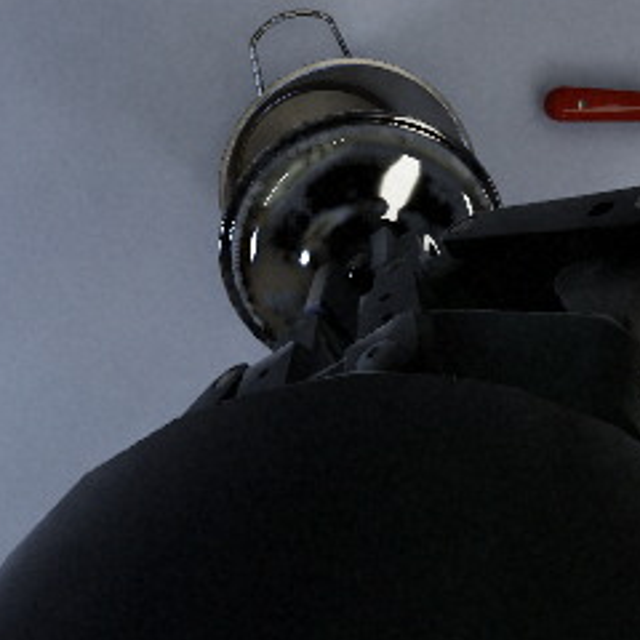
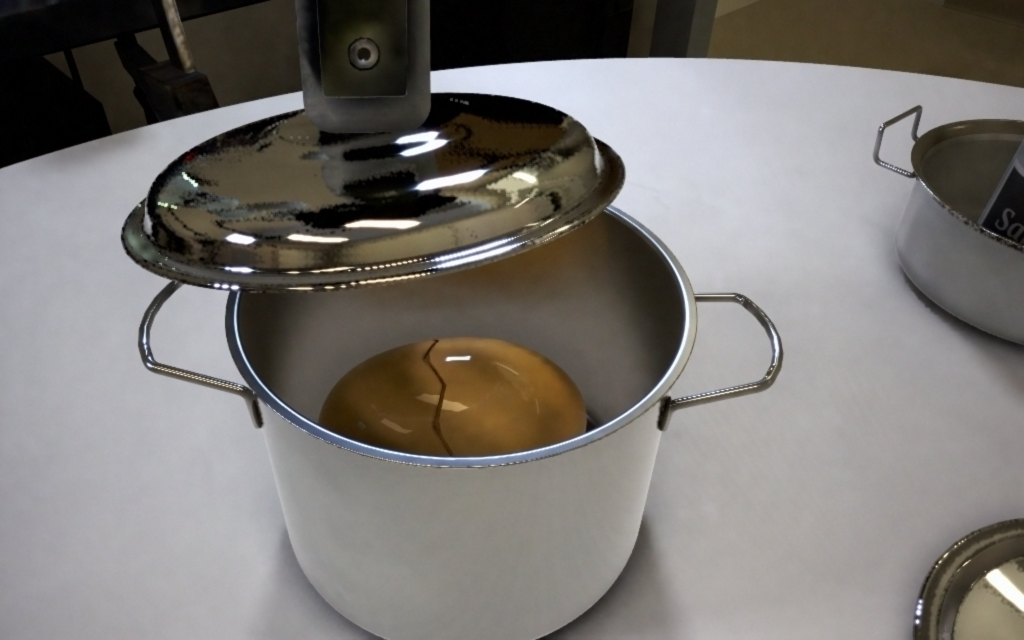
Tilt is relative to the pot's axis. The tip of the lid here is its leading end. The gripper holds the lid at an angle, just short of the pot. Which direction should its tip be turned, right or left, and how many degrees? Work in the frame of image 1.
Left, 8 degrees

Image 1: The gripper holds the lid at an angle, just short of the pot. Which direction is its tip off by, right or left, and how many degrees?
Right, 8 degrees

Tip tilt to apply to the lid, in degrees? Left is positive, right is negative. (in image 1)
+8°

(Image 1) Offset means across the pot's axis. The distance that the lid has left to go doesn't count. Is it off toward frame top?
No

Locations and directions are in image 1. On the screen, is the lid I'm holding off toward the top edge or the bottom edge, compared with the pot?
bottom

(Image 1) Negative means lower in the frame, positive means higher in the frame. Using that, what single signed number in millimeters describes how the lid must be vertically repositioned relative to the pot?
+18.4 mm

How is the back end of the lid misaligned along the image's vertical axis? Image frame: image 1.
Tilted down
